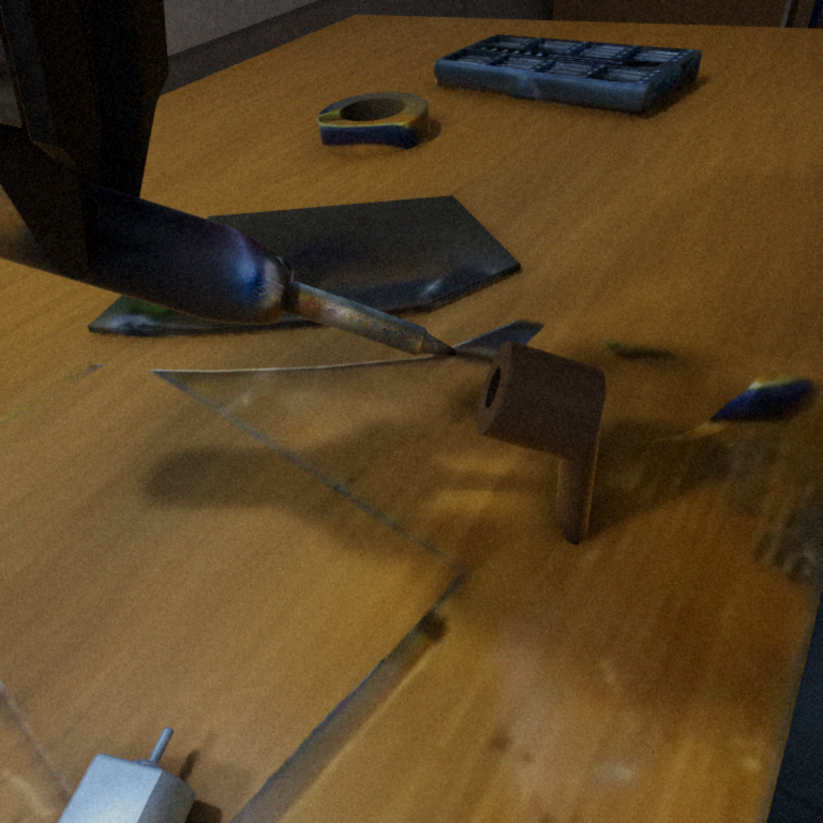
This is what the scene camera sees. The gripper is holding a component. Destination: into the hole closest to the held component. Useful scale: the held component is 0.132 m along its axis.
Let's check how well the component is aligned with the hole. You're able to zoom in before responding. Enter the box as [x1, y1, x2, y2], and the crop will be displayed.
[330, 240, 540, 450]
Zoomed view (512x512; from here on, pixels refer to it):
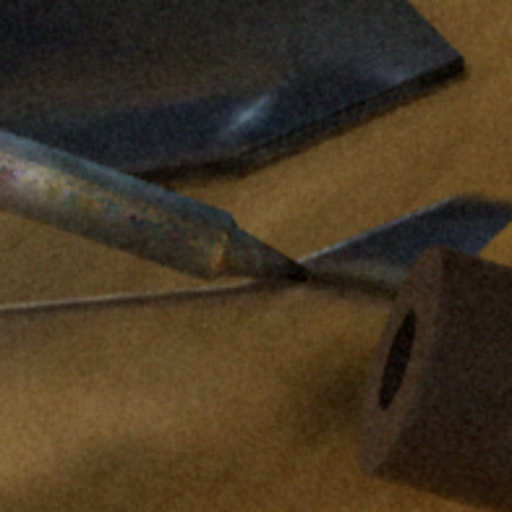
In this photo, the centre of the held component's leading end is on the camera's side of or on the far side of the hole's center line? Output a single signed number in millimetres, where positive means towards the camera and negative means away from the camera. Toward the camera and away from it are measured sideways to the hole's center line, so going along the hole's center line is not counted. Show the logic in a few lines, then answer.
Leading end at (311, 277), hole at (397, 360)
Gap along the axis ≈ 8.6 mm
Pushed straight in, it lands at (397, 303)
Its miss has a component of 16.5 px away from the camera
Scale that way ≈ 2.25 px/mm
Offset = 16.5 / 2.25 = 7.3 mm
=> -7.3
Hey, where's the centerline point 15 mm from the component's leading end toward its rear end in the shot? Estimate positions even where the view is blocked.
(157, 230)
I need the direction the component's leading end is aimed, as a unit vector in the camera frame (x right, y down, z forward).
[0.95, 0.28, 0.11]
